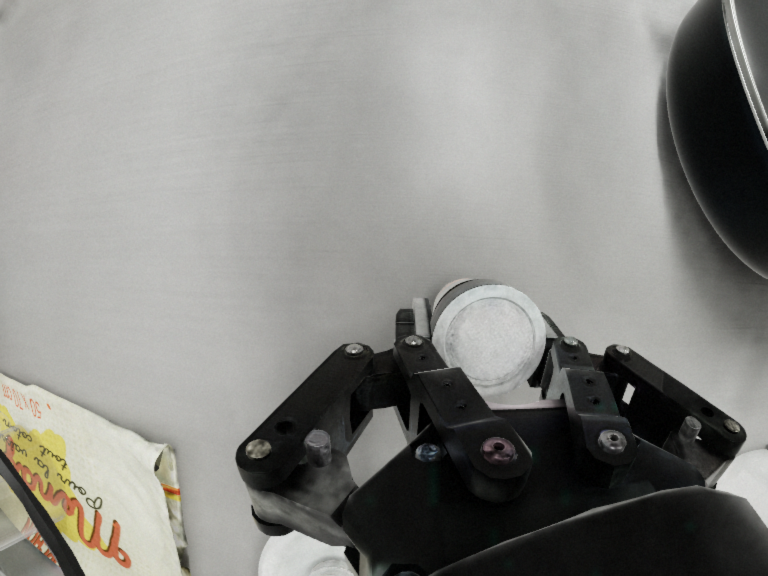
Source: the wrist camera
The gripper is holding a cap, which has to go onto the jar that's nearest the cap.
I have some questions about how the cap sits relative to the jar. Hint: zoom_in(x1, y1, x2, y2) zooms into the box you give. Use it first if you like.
zoom_in(370, 210, 580, 420)
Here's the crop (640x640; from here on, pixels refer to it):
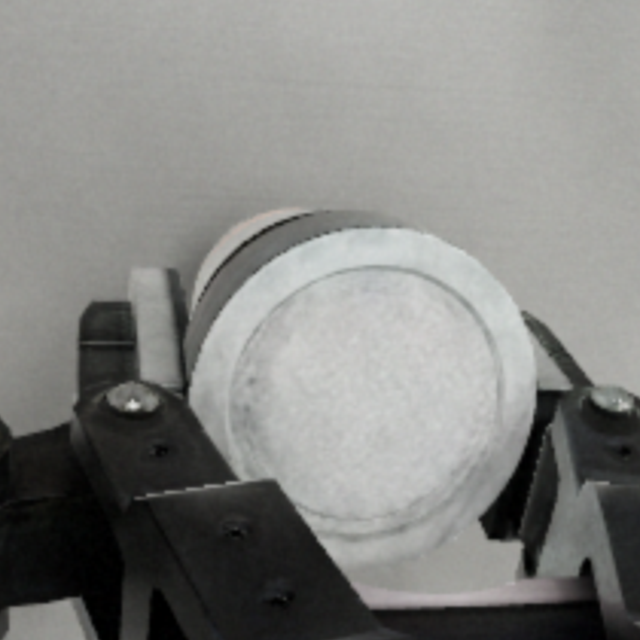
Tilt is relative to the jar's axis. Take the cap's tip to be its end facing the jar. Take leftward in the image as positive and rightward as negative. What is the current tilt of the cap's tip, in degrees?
7°
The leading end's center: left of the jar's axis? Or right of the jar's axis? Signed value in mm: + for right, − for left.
-0.5
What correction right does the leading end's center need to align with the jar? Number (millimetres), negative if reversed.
+0.5
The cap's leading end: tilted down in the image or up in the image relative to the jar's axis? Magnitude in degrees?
up, 8 degrees
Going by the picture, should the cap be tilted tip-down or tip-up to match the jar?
tip-down
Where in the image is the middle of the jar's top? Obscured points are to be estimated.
(333, 359)
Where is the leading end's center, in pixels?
(343, 376)
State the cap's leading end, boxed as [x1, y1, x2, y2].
[179, 210, 500, 529]
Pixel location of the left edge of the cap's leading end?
(177, 380)
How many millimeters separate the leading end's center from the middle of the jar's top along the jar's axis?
Unclear when looking along the axis: about 4 to 22 mm. A side view would help.
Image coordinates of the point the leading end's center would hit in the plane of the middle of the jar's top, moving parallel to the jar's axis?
(329, 357)
